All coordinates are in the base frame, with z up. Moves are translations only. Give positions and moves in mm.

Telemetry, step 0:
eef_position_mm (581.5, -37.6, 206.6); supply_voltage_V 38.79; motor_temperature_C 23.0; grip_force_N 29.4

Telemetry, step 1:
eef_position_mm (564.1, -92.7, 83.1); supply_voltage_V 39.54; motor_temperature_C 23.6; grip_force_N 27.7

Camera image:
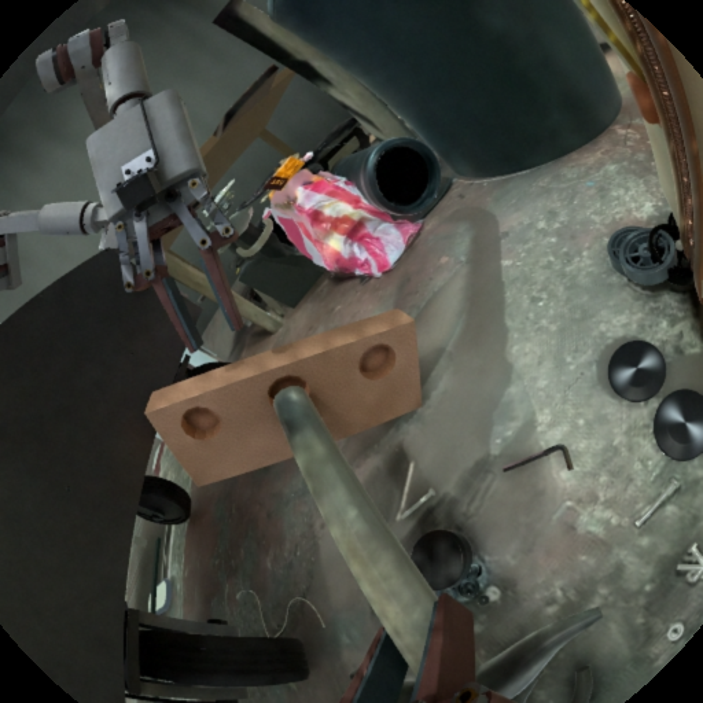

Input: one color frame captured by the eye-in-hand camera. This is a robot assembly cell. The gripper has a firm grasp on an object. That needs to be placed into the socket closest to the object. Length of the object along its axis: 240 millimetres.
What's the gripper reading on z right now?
83.1 mm

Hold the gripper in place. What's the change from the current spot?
(0.0, 0.0, 0.0)
